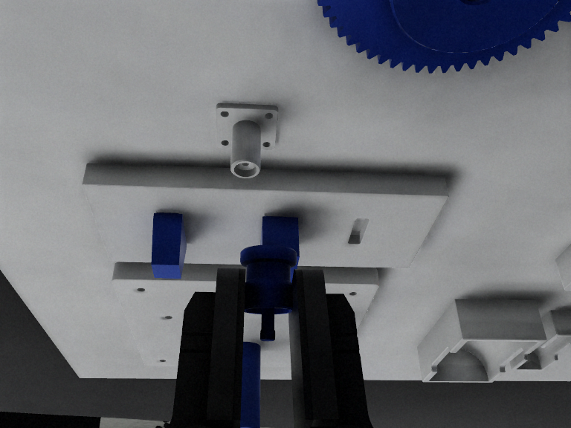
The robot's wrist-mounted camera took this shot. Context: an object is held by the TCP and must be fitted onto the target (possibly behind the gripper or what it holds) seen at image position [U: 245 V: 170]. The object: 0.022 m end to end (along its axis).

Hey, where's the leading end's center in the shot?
(268, 251)
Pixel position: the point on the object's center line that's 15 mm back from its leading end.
(268, 310)
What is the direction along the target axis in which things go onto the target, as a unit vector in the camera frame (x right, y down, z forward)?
[-0.02, -0.84, 0.55]
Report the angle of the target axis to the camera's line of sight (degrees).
52
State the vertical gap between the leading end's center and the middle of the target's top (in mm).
24
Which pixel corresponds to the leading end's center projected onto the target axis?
(243, 245)
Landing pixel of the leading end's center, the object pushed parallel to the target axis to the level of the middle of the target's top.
(268, 177)
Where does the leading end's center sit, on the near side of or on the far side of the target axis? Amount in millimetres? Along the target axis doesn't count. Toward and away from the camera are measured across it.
3 mm to the far side
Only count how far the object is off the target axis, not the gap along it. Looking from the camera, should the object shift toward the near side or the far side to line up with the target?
Near side
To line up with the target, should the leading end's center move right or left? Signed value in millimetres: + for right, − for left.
-6
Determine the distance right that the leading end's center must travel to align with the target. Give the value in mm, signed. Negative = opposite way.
-6
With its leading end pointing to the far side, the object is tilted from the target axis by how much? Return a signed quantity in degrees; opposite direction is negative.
-15
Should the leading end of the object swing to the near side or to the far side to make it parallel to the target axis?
Far side
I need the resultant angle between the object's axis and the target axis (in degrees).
15
